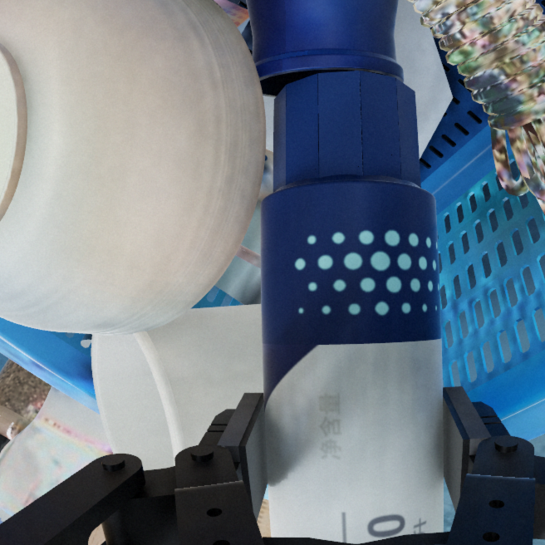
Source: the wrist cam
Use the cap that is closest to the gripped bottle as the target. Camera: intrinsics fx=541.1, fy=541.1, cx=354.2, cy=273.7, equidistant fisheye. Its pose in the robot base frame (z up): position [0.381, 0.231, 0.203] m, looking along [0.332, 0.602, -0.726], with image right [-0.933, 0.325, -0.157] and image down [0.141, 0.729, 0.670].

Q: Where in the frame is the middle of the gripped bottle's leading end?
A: (345, 101)

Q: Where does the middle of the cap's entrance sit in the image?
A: (324, 85)

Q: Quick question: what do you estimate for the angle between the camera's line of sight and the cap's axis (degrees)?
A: 79°

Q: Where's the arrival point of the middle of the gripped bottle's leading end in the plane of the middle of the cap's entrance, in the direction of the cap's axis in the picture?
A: (344, 81)

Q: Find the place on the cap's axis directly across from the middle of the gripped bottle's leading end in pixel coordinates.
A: (325, 104)

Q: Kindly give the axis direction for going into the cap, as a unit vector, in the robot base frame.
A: [-0.16, -0.82, -0.55]

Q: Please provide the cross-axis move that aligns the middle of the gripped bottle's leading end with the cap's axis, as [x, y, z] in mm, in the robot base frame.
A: [7.1, 0.1, -2.3]

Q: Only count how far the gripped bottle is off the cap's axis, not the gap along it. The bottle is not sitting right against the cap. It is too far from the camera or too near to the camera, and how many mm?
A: Too near to the camera, by 4 mm.

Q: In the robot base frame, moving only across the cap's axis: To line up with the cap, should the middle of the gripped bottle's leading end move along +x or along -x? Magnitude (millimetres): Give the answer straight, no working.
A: +x, 7 mm

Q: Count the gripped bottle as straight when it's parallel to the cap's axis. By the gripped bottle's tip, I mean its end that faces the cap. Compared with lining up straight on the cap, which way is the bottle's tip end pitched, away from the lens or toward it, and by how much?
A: Away from the lens, 14°

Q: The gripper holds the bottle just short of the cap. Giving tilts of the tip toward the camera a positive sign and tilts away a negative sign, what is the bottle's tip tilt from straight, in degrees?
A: -14°

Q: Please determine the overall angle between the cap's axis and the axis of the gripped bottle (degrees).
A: 14°
